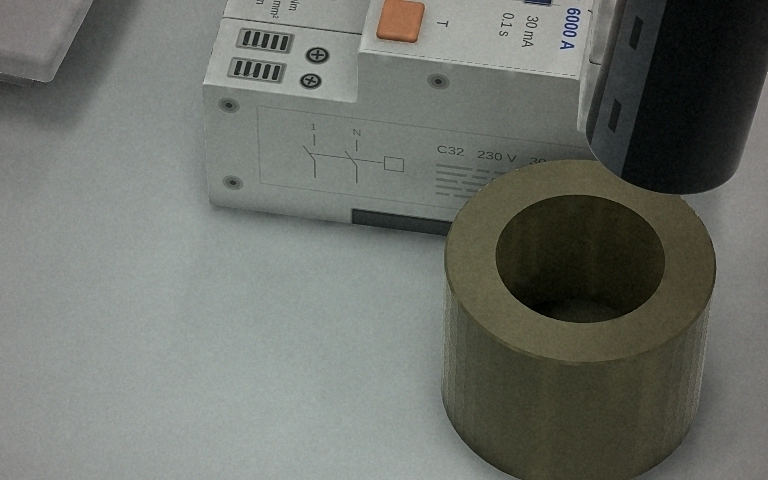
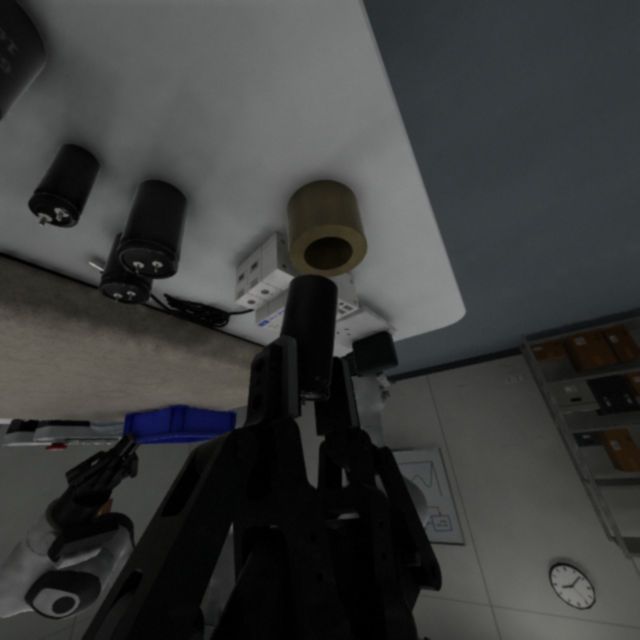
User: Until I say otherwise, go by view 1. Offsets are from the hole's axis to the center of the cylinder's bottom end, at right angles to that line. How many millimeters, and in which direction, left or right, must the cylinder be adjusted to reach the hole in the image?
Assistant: 13.6 mm, left
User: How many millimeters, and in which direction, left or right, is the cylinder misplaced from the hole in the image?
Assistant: 13.6 mm, right
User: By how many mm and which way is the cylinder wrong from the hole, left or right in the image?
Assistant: 13.6 mm right
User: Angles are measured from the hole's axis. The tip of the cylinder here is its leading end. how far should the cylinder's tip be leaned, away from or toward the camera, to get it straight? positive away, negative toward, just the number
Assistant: +9°
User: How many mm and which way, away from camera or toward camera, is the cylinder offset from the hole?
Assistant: 3.4 mm away from the camera.
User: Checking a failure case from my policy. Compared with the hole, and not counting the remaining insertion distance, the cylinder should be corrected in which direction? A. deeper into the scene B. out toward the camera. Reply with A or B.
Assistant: B
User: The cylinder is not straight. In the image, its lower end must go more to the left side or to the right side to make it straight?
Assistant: right
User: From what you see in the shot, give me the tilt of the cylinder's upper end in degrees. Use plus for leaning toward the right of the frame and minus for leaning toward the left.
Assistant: 7°
